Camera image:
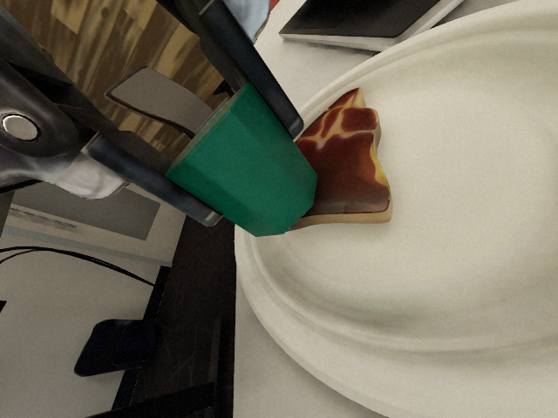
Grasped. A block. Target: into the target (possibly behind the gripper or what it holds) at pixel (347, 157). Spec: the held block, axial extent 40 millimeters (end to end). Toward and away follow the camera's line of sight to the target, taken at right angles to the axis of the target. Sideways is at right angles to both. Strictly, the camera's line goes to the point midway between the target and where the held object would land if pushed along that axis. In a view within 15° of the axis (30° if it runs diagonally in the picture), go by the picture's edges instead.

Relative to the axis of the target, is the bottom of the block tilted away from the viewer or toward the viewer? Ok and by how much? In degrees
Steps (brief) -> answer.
Bottom at [279, 199]
30 mm back along its center line: [229, 152]
If it were straight, that would be at [228, 157]
The difference has a component of 4.0 px away from the viewer
At about 1.22 px/mm, that's 4.0 / 1.22 = 3.3 mm
Its upper end leans asin(3.3 / 30) = 6° that way, so its bottom points toward the viewer
So: 6° toward

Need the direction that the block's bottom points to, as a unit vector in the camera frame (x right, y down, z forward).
[0.60, 0.54, 0.59]

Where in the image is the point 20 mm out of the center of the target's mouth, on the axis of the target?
[329, 121]

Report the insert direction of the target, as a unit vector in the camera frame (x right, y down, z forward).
[0.60, 0.45, 0.66]

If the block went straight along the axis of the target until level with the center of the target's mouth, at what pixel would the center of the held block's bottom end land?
[288, 206]

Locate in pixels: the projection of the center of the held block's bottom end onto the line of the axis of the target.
[342, 146]

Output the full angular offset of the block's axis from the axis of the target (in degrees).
7
